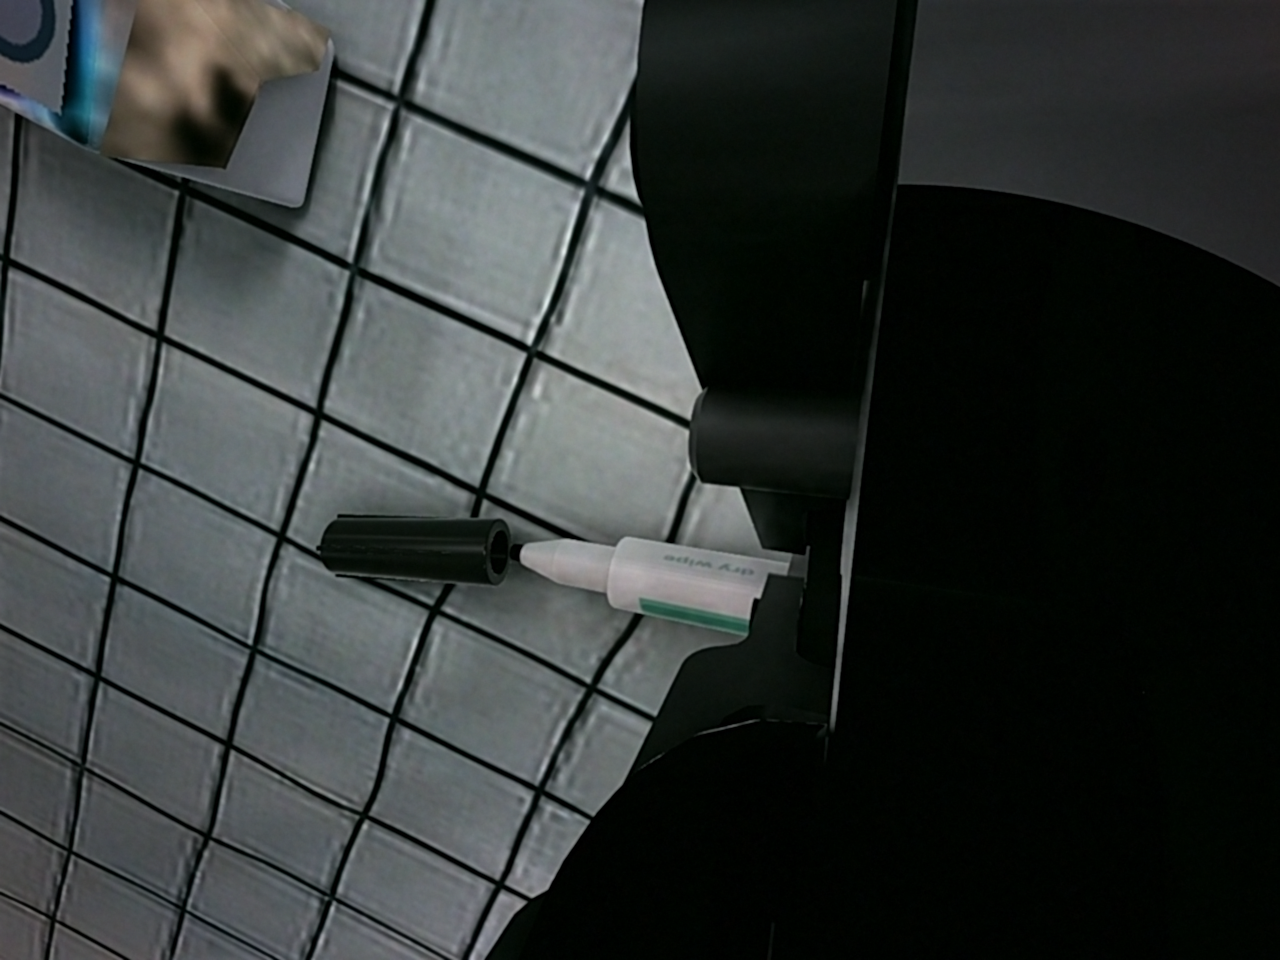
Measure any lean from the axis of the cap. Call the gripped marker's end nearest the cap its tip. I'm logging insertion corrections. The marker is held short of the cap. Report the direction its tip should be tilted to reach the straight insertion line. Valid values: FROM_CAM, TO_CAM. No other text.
TO_CAM
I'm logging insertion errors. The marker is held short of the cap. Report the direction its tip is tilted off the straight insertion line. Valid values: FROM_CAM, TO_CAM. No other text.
FROM_CAM
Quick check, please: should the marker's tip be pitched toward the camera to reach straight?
Yes
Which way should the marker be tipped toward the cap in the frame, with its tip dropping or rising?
dropping
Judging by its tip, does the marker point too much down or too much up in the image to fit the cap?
up
